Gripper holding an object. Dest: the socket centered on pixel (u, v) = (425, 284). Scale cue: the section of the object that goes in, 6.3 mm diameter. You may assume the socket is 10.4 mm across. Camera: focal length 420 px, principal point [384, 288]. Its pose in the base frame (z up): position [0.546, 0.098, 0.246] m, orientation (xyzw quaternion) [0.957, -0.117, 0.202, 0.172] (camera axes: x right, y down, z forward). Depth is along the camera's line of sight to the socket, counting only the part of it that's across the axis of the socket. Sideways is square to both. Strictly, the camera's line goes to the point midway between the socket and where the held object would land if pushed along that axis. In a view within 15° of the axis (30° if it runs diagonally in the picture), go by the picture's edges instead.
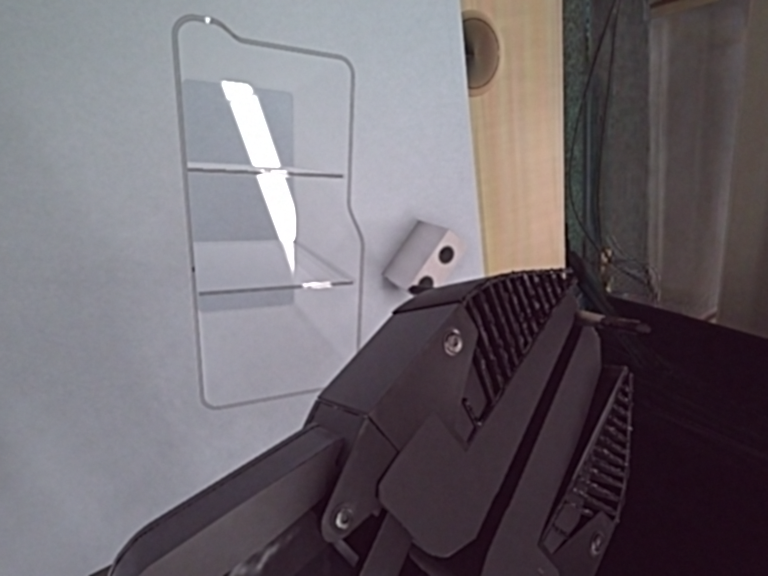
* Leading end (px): [411, 289]
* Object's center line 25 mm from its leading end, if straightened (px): [433, 302]
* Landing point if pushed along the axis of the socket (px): [411, 289]
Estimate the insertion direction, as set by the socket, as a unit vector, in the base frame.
[0.00, 0.00, -1.00]
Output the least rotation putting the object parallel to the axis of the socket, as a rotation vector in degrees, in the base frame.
[14, 2, 0]
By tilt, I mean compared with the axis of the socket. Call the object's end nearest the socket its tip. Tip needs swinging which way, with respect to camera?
Toward the camera.
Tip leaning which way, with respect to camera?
Away from the camera.
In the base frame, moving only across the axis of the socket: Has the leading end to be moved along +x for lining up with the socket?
Yes
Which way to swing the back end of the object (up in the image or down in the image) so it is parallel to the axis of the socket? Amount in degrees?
9° down
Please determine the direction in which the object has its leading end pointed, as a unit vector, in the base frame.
[0.04, -0.24, -0.97]
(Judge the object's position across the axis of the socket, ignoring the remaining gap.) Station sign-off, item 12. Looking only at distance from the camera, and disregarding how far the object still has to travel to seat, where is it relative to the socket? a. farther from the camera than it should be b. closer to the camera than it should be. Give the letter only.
b
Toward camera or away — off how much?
8 mm toward the camera.
